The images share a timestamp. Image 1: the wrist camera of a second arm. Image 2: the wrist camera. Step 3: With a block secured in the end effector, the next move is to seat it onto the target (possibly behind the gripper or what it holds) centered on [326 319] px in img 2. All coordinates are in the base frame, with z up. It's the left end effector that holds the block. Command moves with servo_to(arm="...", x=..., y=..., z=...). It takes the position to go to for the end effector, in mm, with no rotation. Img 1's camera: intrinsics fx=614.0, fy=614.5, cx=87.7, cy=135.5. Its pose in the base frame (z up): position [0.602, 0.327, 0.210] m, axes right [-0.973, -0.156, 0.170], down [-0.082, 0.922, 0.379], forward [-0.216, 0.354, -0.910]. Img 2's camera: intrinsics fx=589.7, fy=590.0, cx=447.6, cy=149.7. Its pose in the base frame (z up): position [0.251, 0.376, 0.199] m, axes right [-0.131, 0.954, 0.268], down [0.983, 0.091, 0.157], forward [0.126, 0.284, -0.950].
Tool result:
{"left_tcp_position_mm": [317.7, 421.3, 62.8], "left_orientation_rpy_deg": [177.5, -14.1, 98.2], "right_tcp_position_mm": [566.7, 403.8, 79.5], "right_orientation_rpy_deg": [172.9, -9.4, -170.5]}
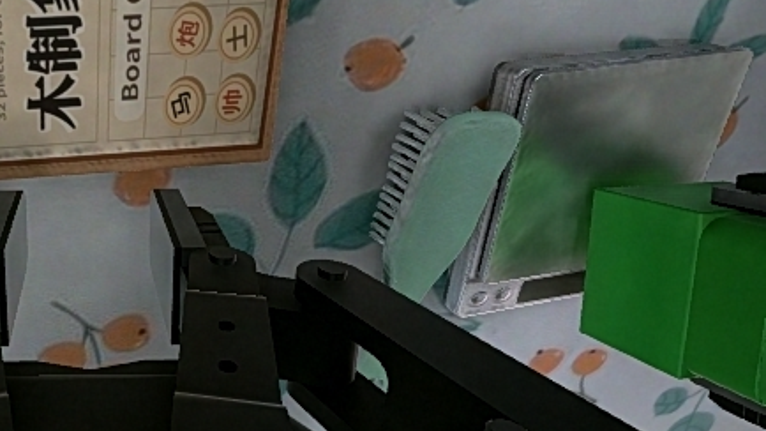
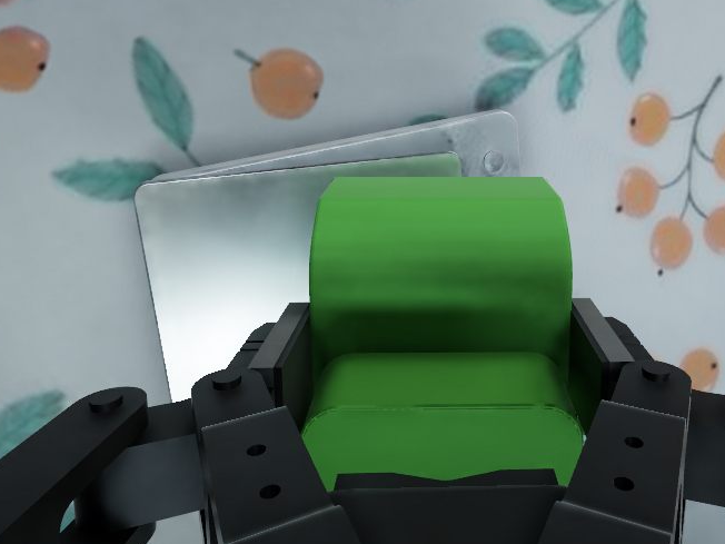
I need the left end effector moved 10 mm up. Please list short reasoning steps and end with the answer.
Now at [317.7, 421.3, 62.8]
Move by [0.0, 0.0, 10.0]
x: 317.7 + 0.0 = 317.7
y: 421.3 + 0.0 = 421.3
z: 62.8 + 10.0 = 72.8
=> servo_to(arm="left", x=317.7, y=421.3, z=72.8)
